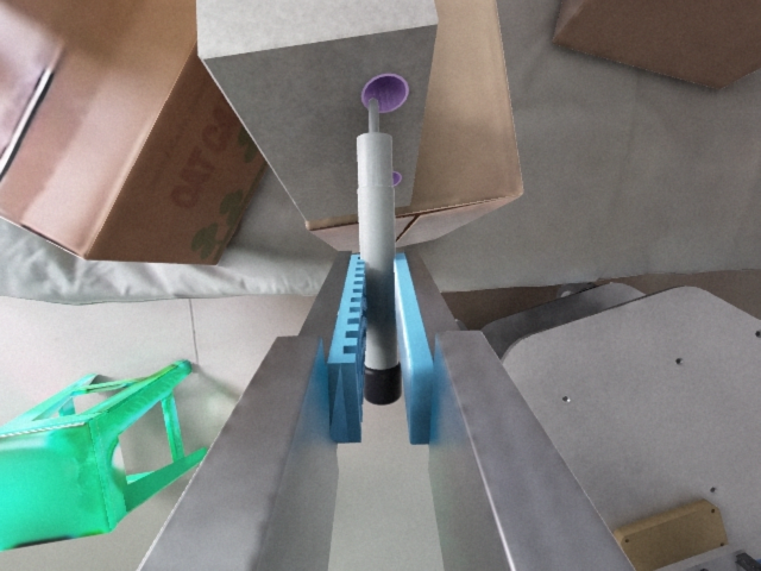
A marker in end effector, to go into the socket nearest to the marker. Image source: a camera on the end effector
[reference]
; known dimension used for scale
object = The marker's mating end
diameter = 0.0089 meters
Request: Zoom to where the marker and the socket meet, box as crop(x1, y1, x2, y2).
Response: crop(310, 50, 500, 240)
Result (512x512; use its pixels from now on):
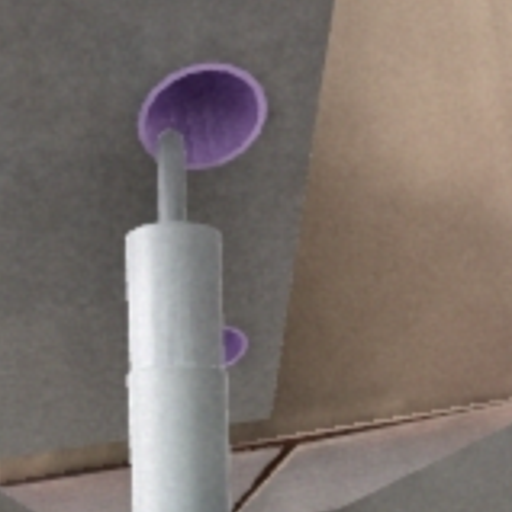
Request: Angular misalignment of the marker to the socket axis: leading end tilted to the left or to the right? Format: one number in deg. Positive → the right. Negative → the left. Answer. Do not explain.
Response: 9
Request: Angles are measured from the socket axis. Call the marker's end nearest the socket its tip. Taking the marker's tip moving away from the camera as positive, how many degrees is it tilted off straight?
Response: -20°
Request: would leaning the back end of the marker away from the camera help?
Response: no
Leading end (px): (170, 129)
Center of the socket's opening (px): (202, 120)
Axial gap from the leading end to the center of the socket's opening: 0.2 mm
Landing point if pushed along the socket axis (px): (169, 128)
